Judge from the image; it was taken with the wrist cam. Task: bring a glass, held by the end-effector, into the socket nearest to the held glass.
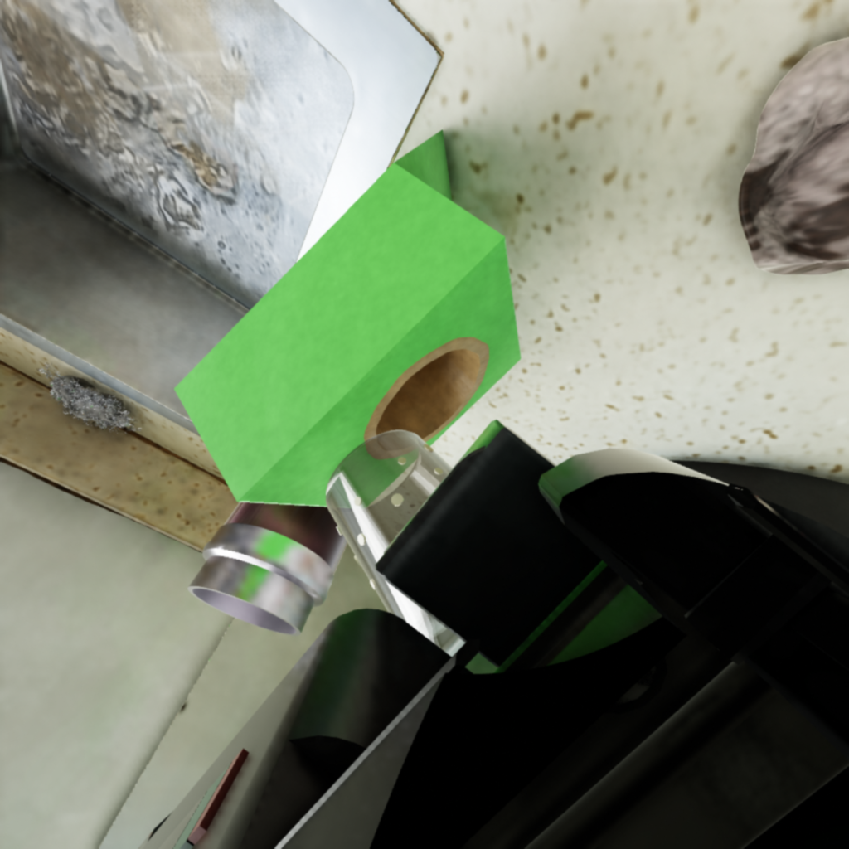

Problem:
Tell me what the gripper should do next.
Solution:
Tilt the glass's back end 10° away from the viewer, pivoting on its leading end. Shift the glass 33 mm to the right and 6 mm toward the viewer. Then guide it straight in.

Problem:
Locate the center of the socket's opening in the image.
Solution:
[430, 403]

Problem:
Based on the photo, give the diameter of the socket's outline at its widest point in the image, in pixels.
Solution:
134 px

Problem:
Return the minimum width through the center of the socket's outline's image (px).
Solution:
56 px

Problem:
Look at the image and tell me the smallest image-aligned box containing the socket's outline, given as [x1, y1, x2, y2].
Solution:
[376, 349, 479, 450]

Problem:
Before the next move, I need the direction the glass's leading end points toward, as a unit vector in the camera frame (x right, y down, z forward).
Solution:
[-0.60, -0.59, 0.53]

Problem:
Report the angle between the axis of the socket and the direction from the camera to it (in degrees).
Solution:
66°

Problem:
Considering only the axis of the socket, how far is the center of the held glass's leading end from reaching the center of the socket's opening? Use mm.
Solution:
4 mm

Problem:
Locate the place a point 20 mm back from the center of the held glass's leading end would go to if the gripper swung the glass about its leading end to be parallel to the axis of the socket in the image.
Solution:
[407, 513]

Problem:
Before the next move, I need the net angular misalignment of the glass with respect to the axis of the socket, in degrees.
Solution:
10°
